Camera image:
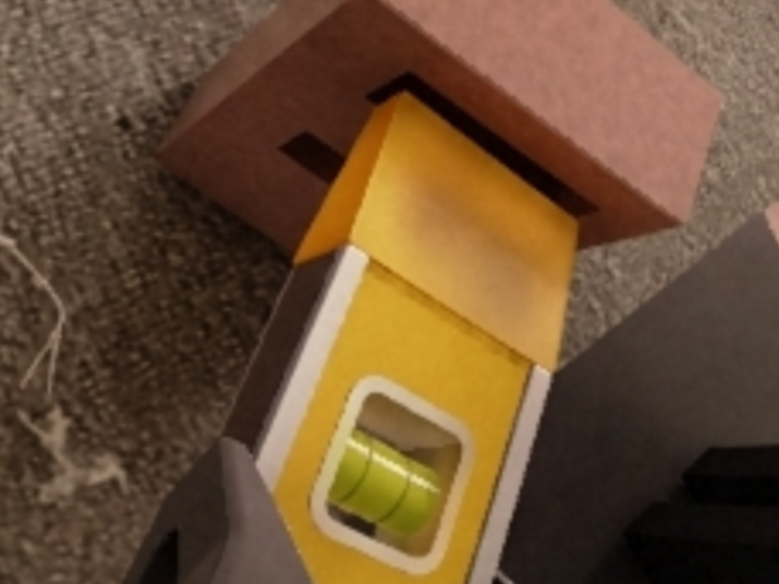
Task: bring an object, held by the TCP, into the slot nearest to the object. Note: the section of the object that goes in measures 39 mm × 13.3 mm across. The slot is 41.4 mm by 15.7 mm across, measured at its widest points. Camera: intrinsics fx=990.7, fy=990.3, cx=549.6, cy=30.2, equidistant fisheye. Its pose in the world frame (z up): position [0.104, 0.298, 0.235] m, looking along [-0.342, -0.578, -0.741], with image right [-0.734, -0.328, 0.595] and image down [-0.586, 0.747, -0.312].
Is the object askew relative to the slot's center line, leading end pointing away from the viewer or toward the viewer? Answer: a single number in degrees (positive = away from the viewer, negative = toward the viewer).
7

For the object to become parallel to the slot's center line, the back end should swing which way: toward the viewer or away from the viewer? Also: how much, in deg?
Away, 7°

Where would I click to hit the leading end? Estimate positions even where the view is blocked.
[480, 165]

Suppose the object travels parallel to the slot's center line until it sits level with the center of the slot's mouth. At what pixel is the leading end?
[487, 151]

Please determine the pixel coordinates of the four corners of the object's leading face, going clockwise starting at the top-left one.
[376, 104], [404, 87], [580, 221], [548, 233]

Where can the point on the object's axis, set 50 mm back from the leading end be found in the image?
[379, 443]

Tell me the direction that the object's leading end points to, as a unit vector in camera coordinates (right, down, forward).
[0.25, -0.70, 0.67]

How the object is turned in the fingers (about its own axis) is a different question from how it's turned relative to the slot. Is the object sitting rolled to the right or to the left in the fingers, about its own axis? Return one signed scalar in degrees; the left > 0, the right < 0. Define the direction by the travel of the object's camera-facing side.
0

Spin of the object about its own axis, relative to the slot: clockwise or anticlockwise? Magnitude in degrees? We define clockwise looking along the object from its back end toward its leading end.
Clockwise, 3°

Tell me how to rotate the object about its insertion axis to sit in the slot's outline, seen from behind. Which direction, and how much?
Counterclockwise, 3 degrees

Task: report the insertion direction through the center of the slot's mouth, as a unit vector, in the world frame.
[0.00, -1.00, 0.00]

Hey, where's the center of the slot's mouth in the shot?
[483, 154]

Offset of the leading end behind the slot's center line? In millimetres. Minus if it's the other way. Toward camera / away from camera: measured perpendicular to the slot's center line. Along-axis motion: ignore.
-2

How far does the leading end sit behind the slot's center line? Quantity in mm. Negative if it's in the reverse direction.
-2

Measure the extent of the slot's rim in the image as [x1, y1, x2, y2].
[364, 70, 602, 225]

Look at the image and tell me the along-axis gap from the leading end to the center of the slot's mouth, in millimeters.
3 mm

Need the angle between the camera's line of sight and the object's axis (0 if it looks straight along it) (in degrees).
56°

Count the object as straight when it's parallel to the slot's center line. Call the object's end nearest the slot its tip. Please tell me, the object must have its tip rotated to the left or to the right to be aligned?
To the right.

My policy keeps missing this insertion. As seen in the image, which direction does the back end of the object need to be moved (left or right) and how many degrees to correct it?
Left, 3 degrees

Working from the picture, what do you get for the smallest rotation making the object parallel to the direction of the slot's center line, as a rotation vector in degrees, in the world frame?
[-8, 0, 0]

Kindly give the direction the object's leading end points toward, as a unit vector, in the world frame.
[0.00, -0.99, -0.13]

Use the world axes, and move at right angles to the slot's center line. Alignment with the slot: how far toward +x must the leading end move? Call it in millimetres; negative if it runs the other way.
0
